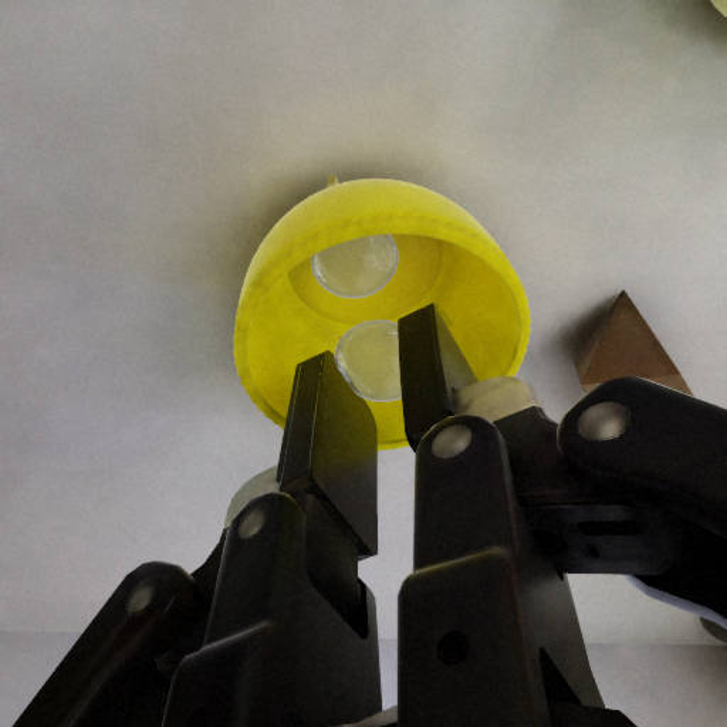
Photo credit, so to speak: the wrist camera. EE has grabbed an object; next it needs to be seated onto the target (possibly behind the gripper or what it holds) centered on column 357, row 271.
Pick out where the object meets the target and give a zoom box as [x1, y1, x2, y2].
[240, 190, 490, 440]
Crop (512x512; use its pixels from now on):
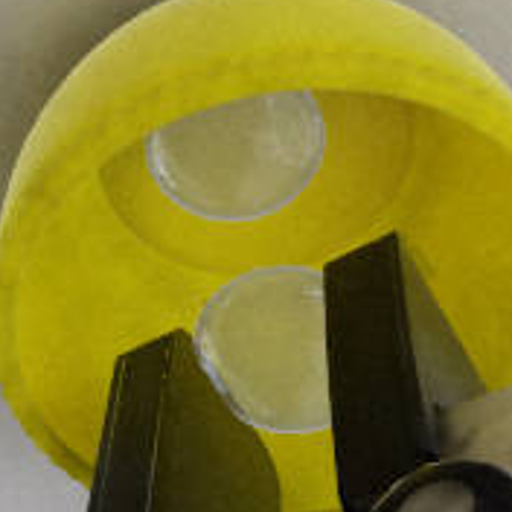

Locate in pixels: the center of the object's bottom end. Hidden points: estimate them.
[286, 336]

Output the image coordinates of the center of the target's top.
[239, 167]

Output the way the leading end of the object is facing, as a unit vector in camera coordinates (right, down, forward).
[-0.05, -0.63, 0.78]

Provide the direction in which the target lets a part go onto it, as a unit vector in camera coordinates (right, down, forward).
[-0.11, -0.66, 0.75]

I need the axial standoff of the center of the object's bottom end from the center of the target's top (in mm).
19.0 mm

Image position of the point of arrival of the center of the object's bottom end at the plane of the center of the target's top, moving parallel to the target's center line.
[265, 226]

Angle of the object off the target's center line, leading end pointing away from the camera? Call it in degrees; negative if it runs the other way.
3

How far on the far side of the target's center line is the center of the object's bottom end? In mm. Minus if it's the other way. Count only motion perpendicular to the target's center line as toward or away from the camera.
8.4
